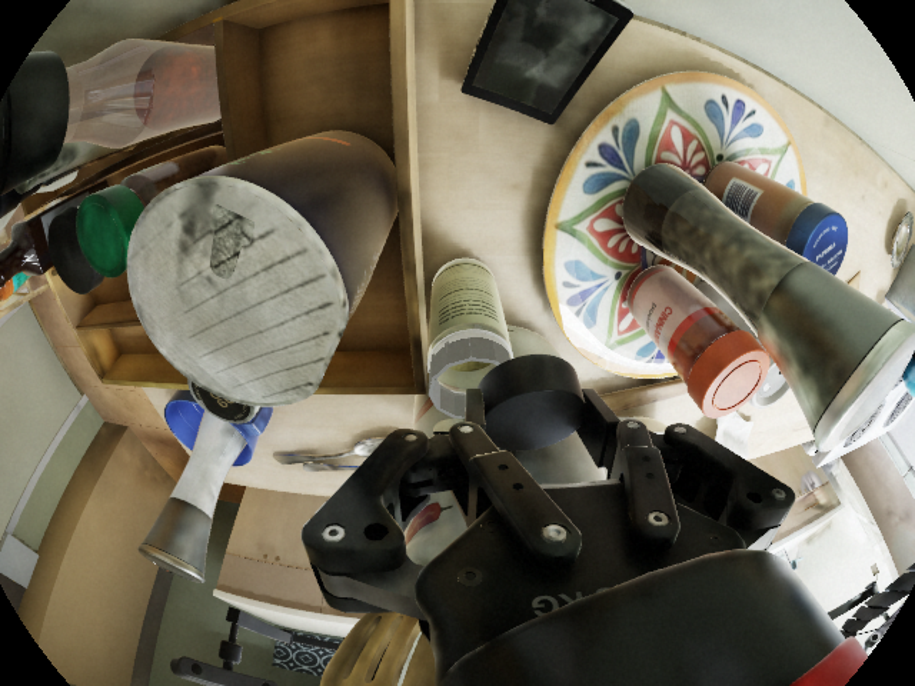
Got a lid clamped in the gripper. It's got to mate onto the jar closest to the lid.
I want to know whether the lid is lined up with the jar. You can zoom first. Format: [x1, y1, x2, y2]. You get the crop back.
[380, 190, 700, 510]
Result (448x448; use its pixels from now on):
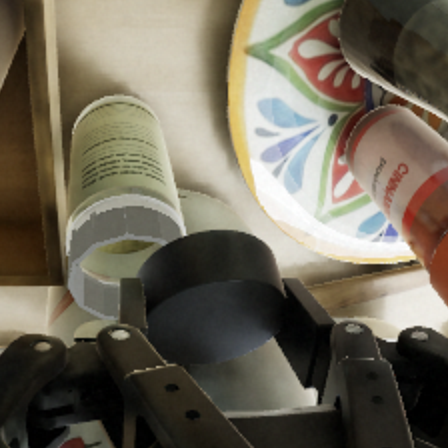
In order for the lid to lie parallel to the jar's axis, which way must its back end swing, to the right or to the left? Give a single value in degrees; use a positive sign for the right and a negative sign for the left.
1
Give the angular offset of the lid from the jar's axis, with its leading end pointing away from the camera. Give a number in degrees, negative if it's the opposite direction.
-6
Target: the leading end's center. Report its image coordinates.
x=206, y=280
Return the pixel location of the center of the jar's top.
x=130, y=282
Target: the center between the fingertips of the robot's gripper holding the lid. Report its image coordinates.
x=207, y=302
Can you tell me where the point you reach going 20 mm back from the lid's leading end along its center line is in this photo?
x=215, y=328
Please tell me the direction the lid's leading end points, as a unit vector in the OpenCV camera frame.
[-0.02, -0.68, 0.73]
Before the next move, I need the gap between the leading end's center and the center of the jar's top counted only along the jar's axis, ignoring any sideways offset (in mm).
4.6 mm
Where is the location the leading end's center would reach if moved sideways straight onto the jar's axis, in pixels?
x=131, y=292
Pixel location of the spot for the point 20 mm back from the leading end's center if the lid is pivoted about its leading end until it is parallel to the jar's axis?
x=216, y=324
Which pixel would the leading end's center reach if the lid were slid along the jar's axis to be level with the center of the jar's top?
x=203, y=270
